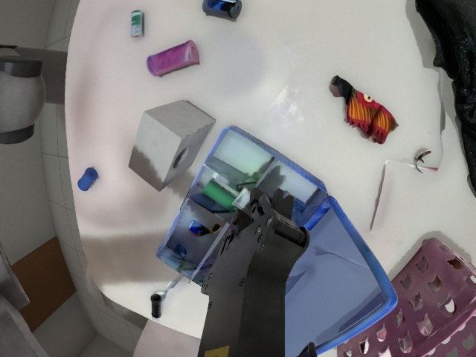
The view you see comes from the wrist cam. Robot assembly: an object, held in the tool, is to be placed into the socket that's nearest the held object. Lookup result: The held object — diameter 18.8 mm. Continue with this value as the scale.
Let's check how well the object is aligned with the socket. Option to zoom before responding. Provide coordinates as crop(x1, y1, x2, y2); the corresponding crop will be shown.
crop(150, 100, 280, 230)
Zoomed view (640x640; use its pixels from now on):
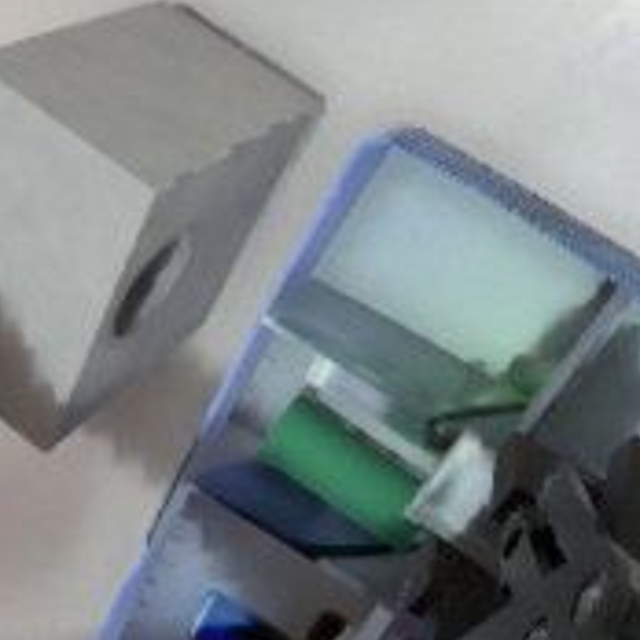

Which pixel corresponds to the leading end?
[435, 470]

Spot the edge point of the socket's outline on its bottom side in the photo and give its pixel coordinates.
[115, 337]

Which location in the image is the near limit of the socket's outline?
[138, 275]

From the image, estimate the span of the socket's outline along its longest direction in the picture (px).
129 px

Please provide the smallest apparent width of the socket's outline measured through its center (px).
34 px

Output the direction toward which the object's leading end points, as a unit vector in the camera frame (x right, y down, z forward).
[-0.81, -0.59, 0.01]

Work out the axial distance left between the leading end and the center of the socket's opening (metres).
0.0615 m

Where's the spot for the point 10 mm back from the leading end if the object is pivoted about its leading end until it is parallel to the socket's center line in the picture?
[482, 503]

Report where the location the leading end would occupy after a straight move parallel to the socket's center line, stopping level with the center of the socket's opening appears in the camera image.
[156, 269]

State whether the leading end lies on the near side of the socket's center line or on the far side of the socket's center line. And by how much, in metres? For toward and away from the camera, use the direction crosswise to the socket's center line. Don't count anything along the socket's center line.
Hard to tell from this view: probably between 0.0140 m to the near side and 0.0030 m to the near side. I'd look again from closer, or from another side.
